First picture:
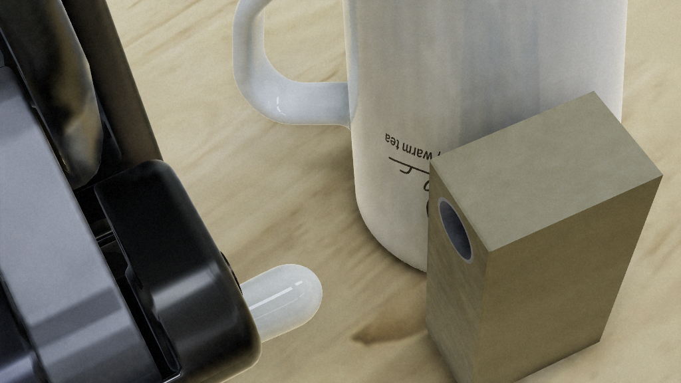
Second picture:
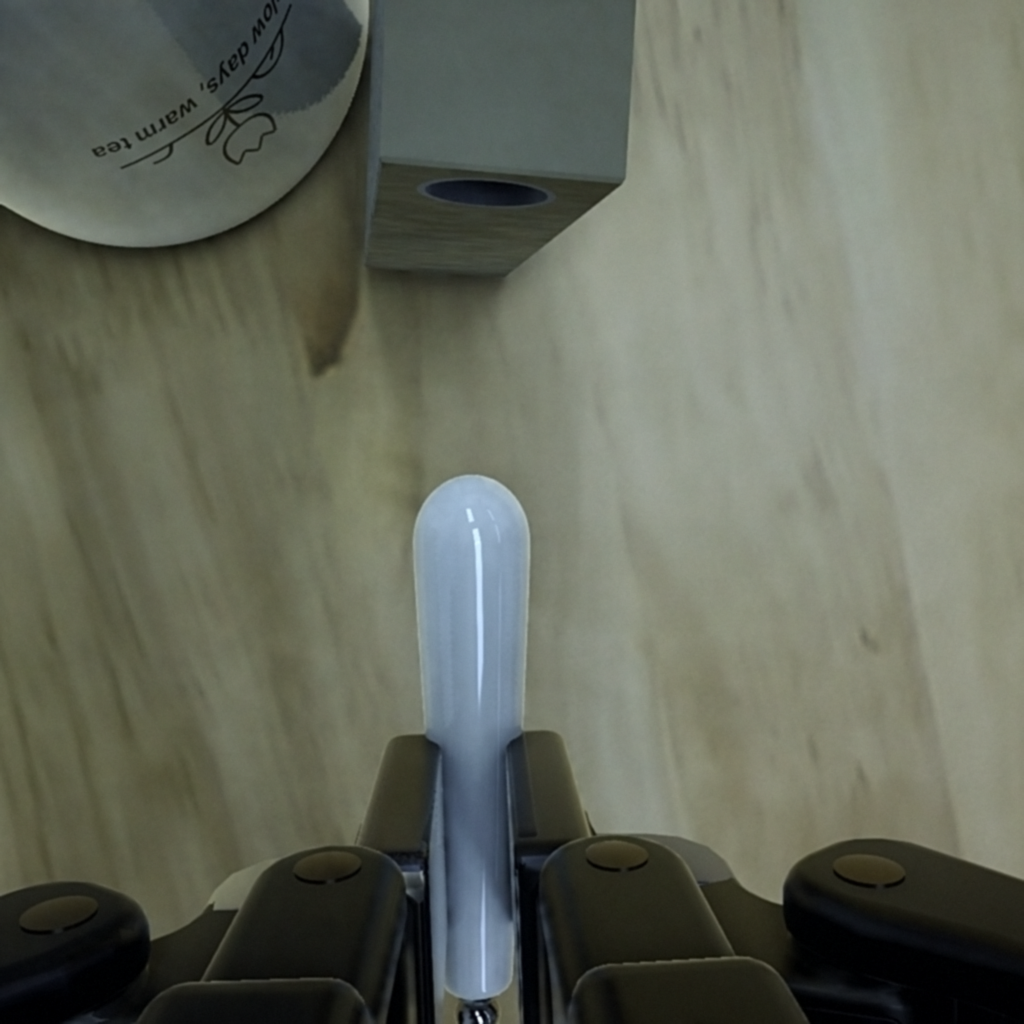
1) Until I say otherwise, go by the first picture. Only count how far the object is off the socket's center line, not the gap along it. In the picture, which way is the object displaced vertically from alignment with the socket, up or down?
Up
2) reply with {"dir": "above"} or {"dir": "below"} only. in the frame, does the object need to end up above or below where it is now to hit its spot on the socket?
{"dir": "below"}
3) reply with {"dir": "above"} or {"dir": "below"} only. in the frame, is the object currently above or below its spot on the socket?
{"dir": "above"}
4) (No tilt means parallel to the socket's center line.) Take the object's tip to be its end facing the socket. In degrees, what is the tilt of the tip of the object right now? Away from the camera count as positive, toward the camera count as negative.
+4°
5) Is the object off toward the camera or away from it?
toward
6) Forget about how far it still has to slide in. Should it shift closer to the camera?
No
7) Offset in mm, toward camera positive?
1.8 mm
